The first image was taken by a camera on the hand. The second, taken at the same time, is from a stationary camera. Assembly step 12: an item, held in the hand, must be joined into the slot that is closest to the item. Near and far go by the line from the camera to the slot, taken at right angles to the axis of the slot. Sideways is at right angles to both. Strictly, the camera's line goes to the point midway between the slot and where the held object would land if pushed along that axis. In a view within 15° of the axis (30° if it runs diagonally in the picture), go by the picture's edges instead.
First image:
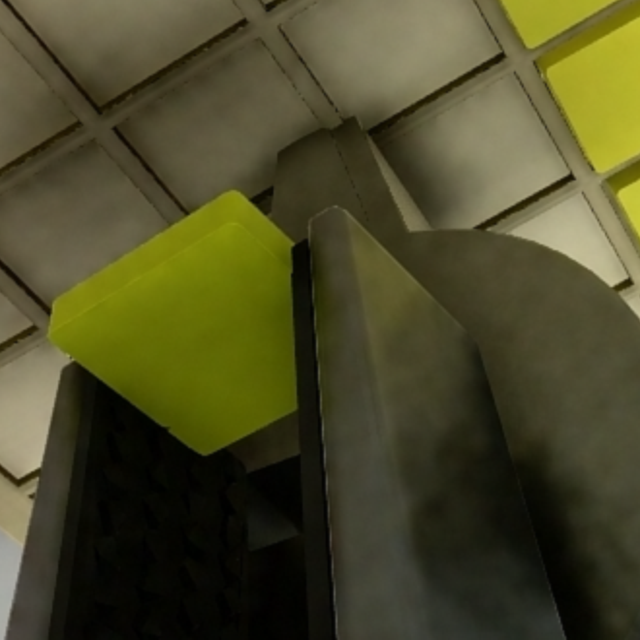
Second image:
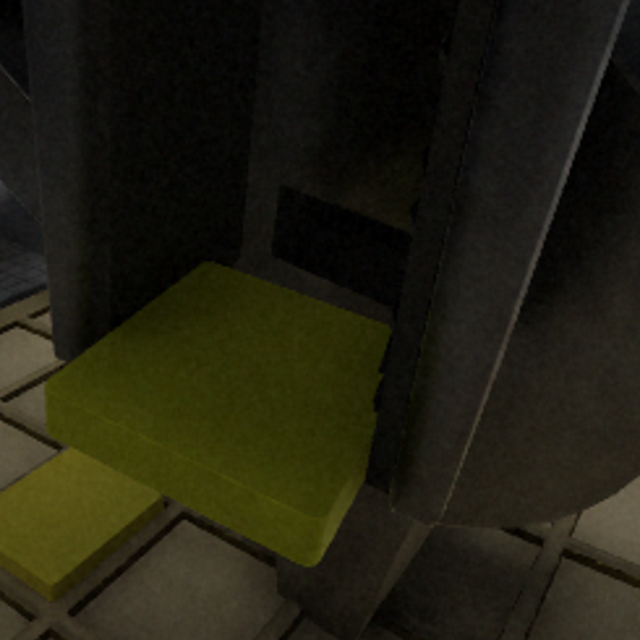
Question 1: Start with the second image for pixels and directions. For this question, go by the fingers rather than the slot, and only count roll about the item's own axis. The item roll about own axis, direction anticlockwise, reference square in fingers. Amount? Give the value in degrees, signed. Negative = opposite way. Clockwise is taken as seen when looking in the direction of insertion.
-0.1
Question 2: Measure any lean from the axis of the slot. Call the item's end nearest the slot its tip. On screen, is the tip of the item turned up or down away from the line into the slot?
up
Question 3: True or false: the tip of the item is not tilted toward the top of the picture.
False
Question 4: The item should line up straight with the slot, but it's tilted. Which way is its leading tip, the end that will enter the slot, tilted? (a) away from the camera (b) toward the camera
a
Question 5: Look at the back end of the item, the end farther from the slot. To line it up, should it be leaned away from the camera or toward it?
Away
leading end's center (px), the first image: [291, 394]
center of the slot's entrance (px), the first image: [361, 470]
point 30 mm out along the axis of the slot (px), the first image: [228, 318]
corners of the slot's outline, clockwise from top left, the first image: [245, 474], [475, 388], [495, 466], [248, 552]
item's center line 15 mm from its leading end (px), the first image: [202, 318]
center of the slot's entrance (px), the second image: [377, 261]
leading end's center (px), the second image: [307, 316]
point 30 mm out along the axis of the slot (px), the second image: [215, 373]
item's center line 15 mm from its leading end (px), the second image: [234, 397]
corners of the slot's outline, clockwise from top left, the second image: [279, 184], [508, 269], [487, 350], [271, 255]
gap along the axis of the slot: 15.8 mm
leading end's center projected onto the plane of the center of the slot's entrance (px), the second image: [379, 265]
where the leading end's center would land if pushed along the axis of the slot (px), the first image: [357, 469]
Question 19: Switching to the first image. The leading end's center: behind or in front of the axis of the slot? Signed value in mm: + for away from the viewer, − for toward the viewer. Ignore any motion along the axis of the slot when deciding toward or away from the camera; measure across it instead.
+0.5
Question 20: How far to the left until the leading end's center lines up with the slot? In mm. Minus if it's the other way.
-0.2
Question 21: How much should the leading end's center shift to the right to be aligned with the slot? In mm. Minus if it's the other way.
+0.2
